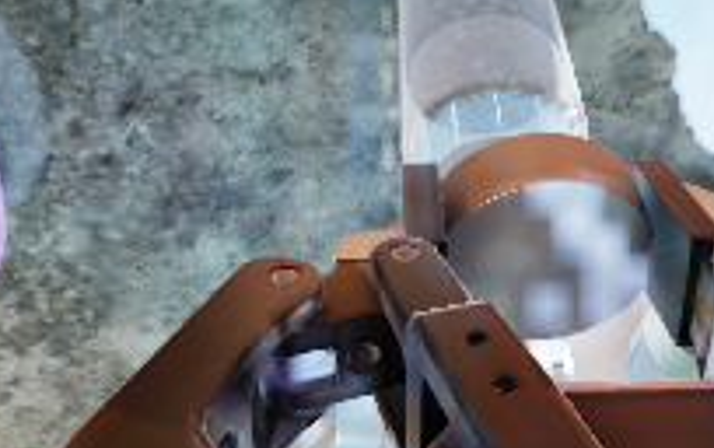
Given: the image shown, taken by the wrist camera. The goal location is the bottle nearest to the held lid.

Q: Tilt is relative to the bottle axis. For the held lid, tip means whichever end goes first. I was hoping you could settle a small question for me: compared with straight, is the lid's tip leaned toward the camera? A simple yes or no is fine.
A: No
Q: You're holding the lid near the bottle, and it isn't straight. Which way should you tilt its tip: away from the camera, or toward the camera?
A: toward
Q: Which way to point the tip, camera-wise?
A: Toward the camera.
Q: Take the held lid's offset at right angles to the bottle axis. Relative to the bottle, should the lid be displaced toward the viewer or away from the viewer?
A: Away from the viewer
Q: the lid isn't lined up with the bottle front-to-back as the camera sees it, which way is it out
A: forward, toward the camera
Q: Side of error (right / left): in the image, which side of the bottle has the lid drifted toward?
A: Right
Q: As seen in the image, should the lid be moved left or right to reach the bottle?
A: Left
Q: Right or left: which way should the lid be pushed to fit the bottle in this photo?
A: It should be pushed to the left.
